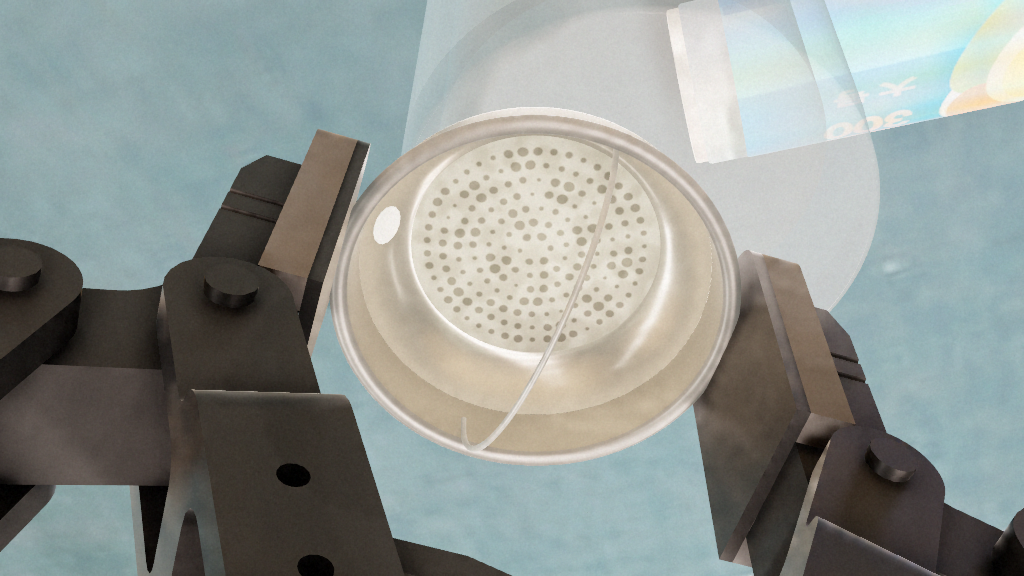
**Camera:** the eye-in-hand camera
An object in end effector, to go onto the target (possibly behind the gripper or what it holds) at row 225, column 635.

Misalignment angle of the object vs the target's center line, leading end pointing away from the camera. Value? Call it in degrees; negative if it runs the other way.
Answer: 8

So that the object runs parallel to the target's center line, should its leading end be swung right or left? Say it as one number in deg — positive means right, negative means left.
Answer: 1

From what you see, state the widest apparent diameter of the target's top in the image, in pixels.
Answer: 485

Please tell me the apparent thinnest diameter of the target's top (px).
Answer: 386

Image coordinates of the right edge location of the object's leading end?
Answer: (680, 243)

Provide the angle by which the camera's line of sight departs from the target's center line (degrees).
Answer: 37

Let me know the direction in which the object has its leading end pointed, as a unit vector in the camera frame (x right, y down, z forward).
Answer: [0.03, -0.52, 0.85]

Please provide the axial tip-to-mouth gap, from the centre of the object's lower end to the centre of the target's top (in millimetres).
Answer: 5

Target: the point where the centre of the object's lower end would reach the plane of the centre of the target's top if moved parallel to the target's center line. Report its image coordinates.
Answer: (535, 227)
